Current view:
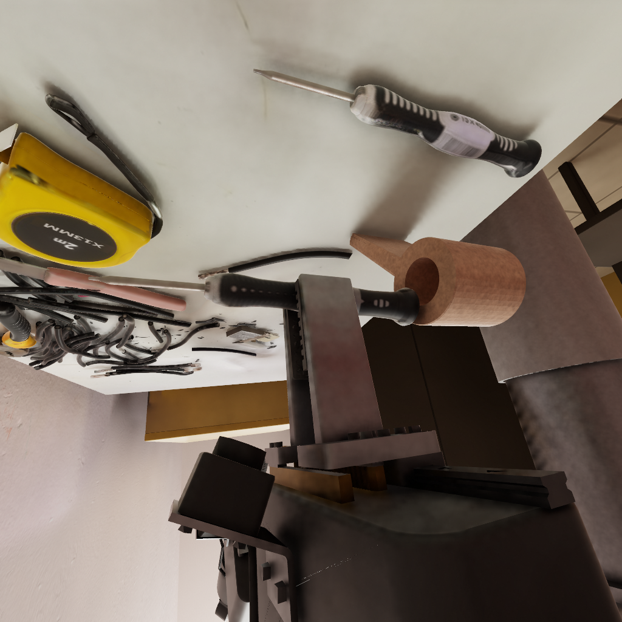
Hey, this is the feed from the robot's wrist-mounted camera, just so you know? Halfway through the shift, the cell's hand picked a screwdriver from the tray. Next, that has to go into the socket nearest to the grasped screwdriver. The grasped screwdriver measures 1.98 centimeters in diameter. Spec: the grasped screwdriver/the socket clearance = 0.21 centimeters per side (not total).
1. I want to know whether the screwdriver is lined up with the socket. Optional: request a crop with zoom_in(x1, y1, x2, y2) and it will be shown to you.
zoom_in(330, 230, 500, 400)
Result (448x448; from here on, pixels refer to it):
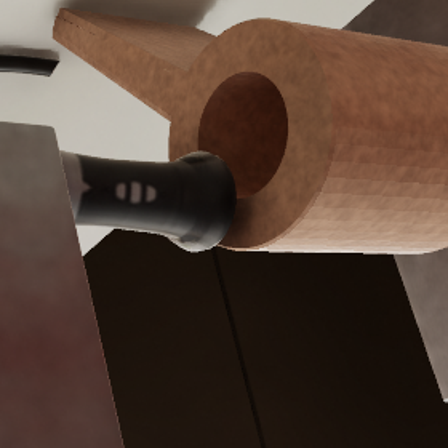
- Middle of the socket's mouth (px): (239, 135)
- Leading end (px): (207, 202)
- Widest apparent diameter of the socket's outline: 128 px
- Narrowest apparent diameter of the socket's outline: 89 px
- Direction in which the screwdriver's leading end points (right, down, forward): [0.93, 0.07, 0.37]
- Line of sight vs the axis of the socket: 48 degrees
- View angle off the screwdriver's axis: 51 degrees
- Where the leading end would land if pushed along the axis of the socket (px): (210, 202)
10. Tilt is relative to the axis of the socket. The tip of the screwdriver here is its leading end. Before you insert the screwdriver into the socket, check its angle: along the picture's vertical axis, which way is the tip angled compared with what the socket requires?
Down
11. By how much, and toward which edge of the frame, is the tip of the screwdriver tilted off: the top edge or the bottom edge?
2° toward the bottom edge
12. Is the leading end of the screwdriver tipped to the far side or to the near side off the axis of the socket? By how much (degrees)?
1 degree to the near side
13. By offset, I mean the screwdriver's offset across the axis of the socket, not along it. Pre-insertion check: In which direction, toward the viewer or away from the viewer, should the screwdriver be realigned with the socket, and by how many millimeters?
Toward the viewer, 6.4 mm
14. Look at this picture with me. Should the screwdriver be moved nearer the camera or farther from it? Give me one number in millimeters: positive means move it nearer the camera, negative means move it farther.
+6.4 mm
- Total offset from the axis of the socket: 14.8 mm
